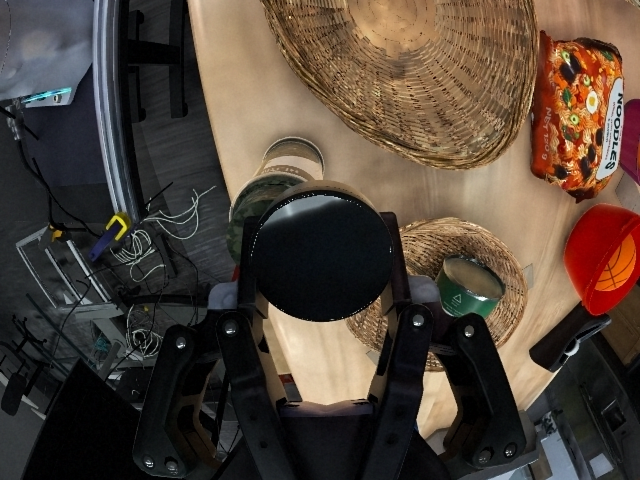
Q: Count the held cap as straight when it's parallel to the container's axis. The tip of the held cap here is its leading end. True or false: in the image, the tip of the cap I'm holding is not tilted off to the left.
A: True
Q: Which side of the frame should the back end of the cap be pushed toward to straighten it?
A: Right
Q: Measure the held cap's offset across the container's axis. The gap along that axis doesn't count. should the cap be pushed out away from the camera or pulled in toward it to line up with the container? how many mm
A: pushed out away from the camera, 7.0 mm
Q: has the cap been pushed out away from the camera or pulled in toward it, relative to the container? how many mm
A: pulled in toward the camera, 7.0 mm
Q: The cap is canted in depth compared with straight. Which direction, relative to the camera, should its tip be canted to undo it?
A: Toward the camera
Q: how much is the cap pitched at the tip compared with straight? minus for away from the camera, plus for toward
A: -9°
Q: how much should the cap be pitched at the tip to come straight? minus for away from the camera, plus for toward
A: +9°
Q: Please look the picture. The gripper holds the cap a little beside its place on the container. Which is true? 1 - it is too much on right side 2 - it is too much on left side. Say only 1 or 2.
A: 1
